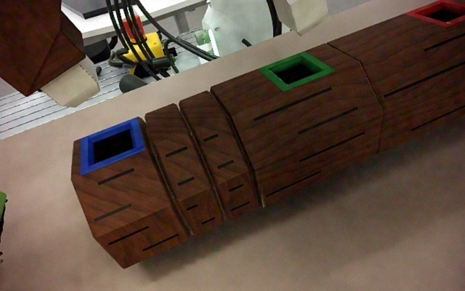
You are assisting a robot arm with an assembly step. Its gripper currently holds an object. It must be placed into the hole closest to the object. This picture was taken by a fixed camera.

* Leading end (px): (304, 24)
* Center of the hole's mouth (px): (294, 69)
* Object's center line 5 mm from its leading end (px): (301, 12)
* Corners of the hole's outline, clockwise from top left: (269, 68), (301, 56), (321, 70), (287, 83)
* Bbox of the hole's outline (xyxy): [269, 56, 321, 83]
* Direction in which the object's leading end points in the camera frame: [0.38, 0.56, 0.74]
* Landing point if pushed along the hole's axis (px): (306, 66)
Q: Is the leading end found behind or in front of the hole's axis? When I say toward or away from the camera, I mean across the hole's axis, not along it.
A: Behind
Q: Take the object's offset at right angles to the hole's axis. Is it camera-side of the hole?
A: No.
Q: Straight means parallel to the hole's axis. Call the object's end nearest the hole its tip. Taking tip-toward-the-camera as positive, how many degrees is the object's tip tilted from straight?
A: -12 degrees
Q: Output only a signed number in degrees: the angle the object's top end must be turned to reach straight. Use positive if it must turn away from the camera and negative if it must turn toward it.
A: 12
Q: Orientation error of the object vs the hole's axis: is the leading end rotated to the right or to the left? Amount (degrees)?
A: 10° right
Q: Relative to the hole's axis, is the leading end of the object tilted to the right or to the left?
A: Right
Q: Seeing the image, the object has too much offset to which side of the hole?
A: The right
